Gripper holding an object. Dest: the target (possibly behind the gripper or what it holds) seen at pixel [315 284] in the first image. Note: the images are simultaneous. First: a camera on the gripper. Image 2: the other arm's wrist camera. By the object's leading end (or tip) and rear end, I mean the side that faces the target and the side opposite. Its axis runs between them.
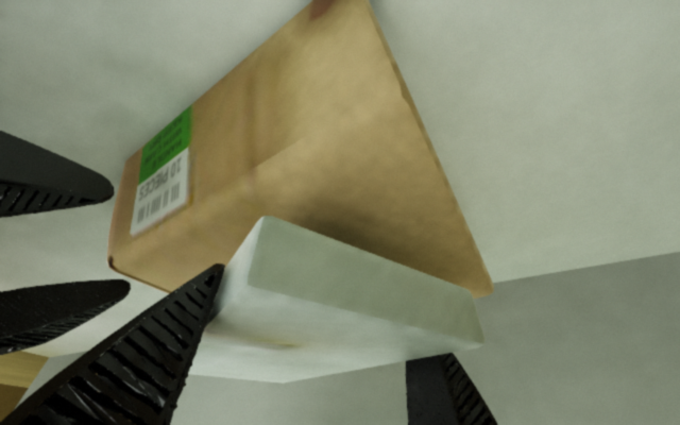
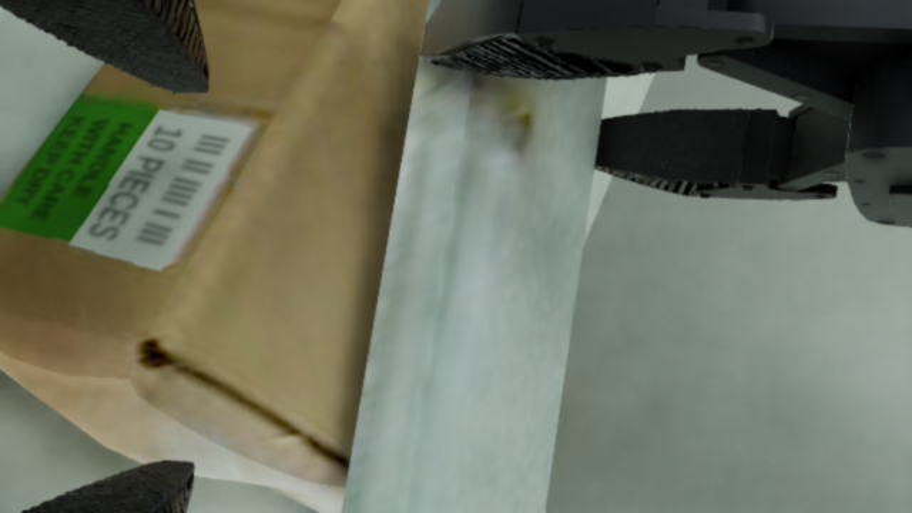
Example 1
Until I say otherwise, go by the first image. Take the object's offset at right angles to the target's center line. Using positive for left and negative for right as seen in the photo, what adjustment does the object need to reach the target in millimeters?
-17.4 mm

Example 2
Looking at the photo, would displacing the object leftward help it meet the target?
No

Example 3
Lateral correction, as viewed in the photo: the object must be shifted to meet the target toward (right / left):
Right

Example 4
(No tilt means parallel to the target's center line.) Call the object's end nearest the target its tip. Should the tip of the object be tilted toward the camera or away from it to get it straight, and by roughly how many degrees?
Away from the camera, 5°

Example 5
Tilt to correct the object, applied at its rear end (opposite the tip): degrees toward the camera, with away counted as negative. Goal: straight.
5°
